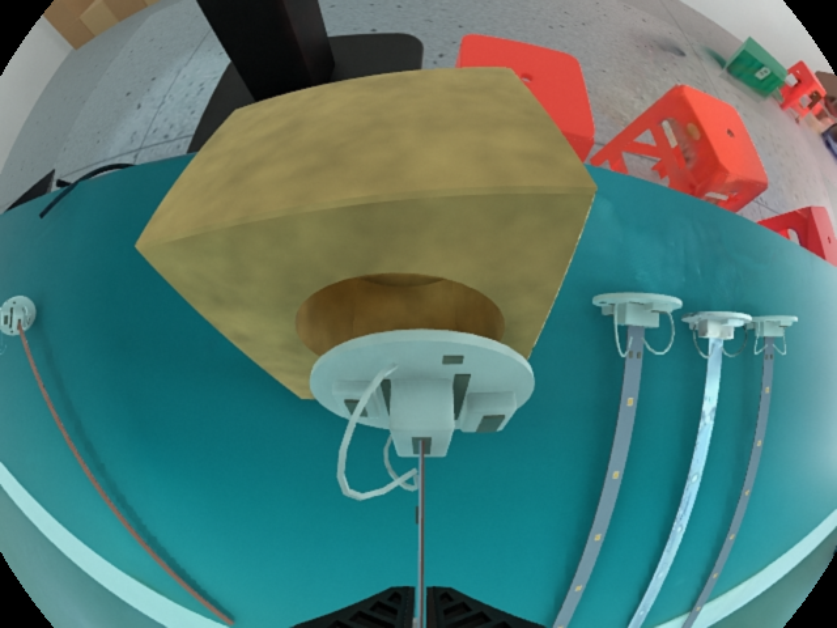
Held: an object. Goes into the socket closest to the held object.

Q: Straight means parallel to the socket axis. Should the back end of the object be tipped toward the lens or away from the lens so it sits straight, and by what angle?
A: Away from the lens, 5.4°
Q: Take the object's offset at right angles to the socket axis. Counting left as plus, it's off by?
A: -4.4 mm
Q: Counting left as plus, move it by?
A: 4.4 mm
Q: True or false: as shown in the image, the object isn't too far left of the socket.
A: True
